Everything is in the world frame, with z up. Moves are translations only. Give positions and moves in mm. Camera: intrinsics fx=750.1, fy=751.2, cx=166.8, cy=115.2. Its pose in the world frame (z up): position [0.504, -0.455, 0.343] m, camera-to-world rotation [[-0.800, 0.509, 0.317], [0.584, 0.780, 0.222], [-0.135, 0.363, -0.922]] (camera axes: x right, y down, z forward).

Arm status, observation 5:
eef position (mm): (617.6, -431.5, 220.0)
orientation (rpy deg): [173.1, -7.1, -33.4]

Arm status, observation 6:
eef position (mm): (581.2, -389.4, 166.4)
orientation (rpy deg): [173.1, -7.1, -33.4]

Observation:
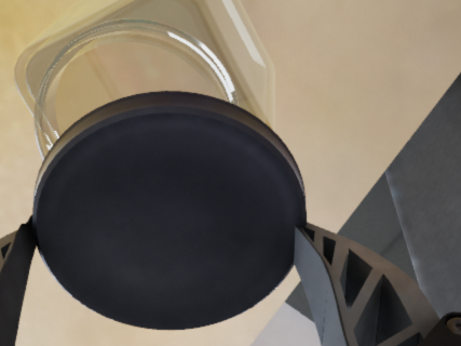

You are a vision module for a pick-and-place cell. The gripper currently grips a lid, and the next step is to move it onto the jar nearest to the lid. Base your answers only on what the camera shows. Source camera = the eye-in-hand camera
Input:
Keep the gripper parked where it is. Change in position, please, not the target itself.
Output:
(0.0, 0.0, 0.0)
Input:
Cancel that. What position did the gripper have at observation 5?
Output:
(617.6, -431.5, 220.0)
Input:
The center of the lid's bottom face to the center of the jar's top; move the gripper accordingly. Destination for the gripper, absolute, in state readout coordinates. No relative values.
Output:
(591.9, -404.4, 128.0)
